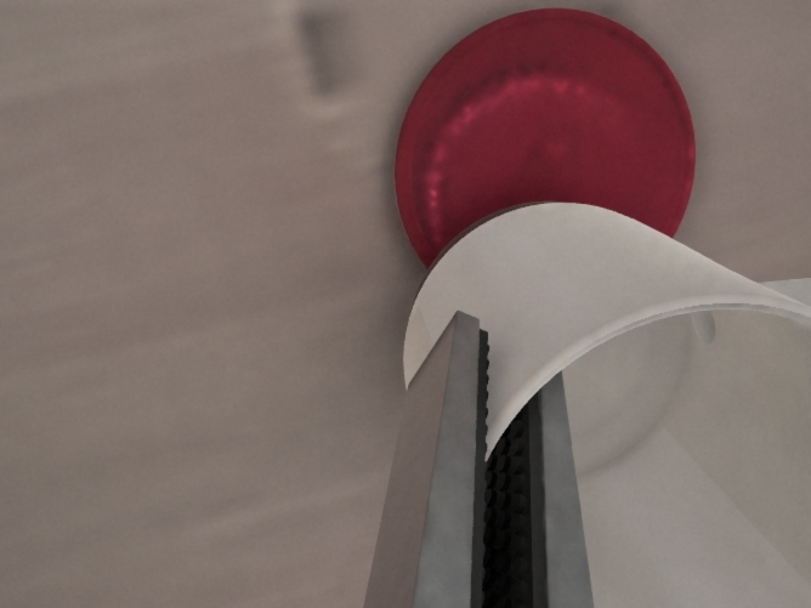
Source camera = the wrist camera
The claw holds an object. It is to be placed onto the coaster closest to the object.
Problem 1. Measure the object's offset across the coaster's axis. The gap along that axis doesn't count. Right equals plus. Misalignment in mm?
-5.1 mm
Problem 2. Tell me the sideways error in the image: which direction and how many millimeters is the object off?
Left, 5.1 mm
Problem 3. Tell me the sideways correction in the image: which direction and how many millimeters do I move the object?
Right, 5.1 mm
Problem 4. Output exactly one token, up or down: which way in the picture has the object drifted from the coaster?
down
